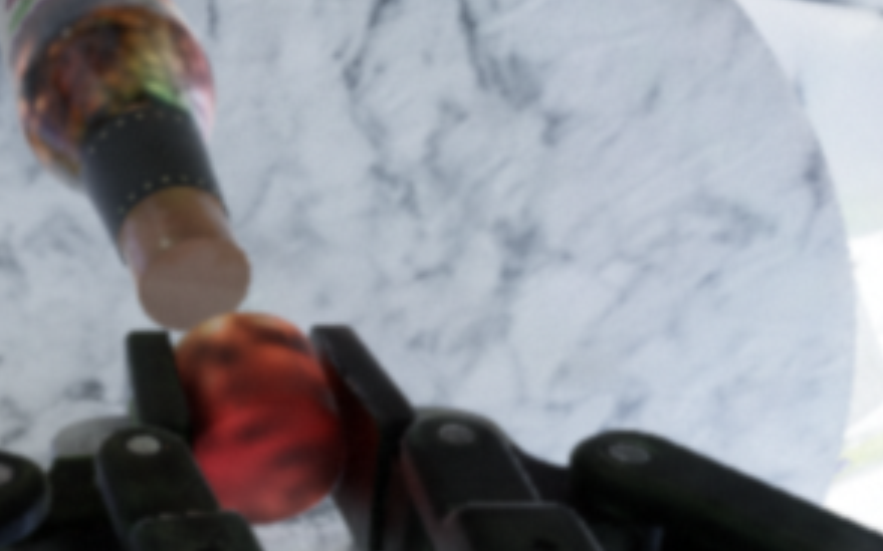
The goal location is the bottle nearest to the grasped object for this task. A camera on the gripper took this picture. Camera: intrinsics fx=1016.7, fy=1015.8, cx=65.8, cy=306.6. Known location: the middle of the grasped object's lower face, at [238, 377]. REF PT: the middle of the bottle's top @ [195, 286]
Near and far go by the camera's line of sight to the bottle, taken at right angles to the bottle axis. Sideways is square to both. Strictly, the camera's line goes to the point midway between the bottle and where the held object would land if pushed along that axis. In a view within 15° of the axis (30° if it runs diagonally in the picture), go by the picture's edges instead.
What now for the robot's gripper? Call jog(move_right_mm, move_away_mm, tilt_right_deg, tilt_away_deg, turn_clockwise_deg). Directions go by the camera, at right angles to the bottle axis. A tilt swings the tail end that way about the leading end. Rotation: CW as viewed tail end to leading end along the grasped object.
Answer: jog(-0.5, -0.2, 4, 5, 0)
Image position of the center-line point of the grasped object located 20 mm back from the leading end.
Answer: [263, 460]
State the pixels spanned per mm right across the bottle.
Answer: 5.5
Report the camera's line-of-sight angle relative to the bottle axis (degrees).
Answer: 38°
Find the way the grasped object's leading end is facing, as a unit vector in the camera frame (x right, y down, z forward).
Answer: [-0.04, -0.55, 0.84]
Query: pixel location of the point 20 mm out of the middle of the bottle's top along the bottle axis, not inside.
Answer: [225, 354]
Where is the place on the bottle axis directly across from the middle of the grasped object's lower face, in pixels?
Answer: [235, 377]
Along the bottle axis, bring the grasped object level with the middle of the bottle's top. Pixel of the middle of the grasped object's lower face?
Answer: [198, 286]
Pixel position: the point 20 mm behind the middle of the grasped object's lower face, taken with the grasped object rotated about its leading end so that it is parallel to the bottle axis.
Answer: [276, 464]
